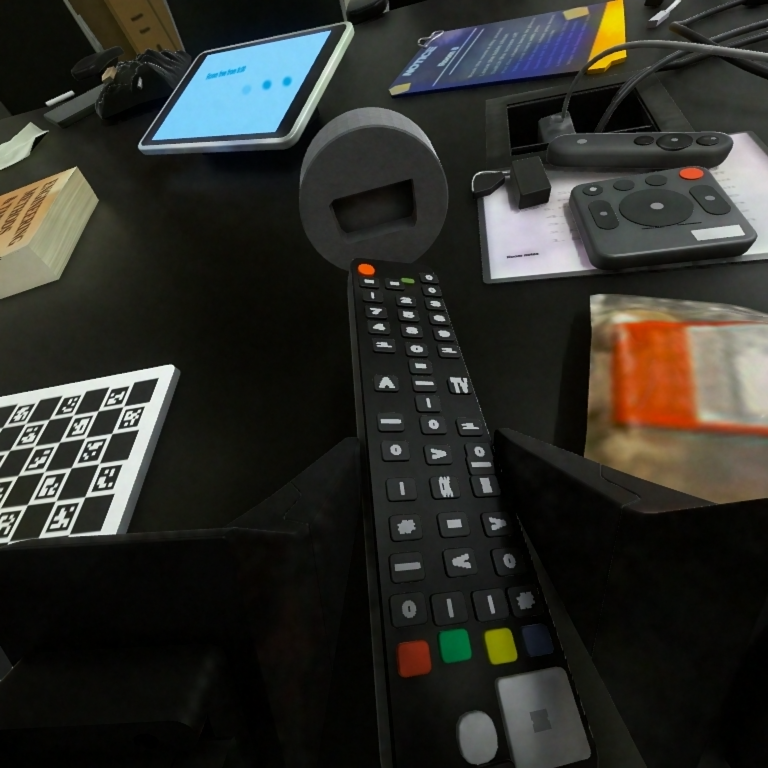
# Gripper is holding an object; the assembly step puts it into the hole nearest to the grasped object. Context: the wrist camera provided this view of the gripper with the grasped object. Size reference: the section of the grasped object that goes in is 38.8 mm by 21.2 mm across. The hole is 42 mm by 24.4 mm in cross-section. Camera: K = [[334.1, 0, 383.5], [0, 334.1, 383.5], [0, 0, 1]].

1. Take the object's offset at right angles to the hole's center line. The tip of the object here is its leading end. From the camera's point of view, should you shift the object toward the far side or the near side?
The near side
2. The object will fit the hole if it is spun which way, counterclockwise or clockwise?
counterclockwise
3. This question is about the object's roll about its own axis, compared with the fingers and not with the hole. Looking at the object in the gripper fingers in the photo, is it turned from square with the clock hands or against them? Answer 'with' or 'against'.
with
